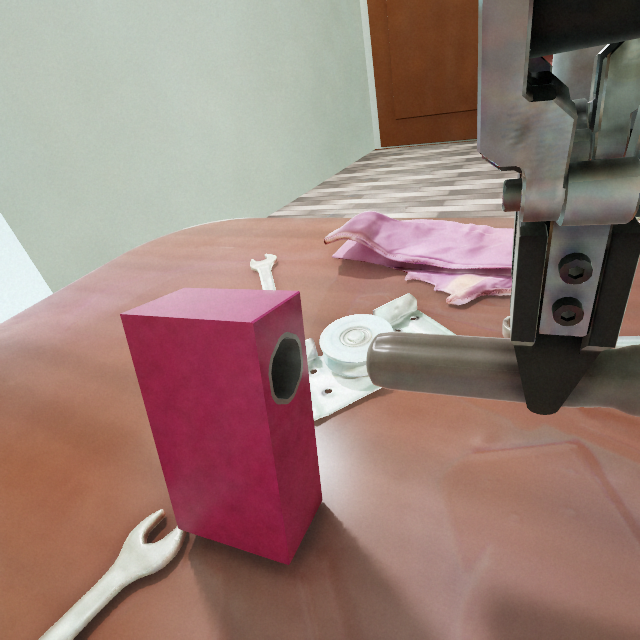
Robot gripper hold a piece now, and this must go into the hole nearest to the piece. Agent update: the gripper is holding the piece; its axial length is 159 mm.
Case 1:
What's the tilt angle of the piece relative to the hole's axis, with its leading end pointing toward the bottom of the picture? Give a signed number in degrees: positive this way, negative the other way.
0.7
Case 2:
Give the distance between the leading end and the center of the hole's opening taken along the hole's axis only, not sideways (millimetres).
25.3
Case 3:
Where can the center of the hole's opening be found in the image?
(287, 368)
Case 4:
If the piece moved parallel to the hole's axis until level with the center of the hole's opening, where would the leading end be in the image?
(305, 353)
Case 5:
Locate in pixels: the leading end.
(370, 359)
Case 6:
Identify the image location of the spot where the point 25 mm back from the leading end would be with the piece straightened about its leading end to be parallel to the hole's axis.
(443, 366)
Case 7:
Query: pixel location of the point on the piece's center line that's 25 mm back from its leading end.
(443, 365)
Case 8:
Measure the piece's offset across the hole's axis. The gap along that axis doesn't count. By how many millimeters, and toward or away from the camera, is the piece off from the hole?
13.7 mm away from the camera.
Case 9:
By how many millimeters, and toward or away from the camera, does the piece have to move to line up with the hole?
13.7 mm toward the camera.
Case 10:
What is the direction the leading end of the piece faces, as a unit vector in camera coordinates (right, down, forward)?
[-0.92, -0.04, 0.40]
